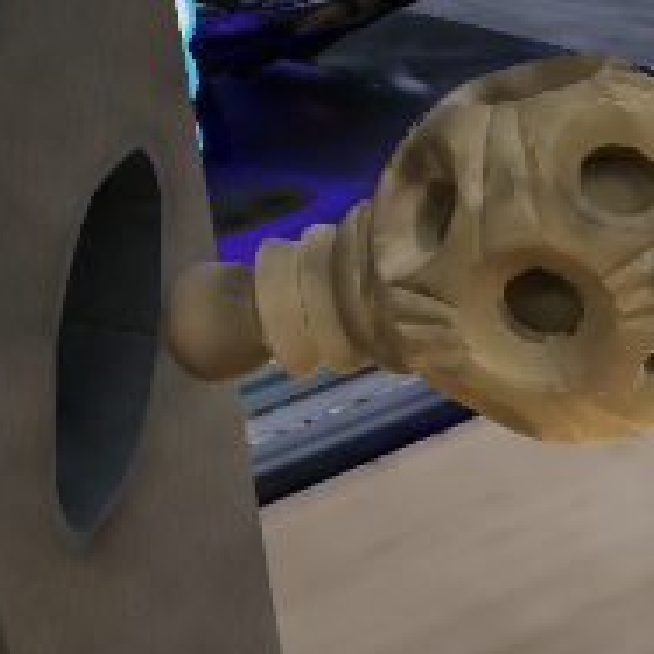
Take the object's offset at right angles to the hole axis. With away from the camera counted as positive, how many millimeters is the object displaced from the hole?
2.4 mm
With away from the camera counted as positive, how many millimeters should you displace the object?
-2.4 mm
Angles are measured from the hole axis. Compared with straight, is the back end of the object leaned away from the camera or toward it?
Toward the camera
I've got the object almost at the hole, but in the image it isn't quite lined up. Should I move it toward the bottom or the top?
bottom
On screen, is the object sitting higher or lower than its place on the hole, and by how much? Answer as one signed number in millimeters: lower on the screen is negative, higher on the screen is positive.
+0.8 mm
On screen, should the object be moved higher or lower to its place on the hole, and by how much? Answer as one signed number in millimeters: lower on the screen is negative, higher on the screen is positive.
-0.8 mm
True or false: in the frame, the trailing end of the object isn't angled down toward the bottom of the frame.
True
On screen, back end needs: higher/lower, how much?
Lower, 19°
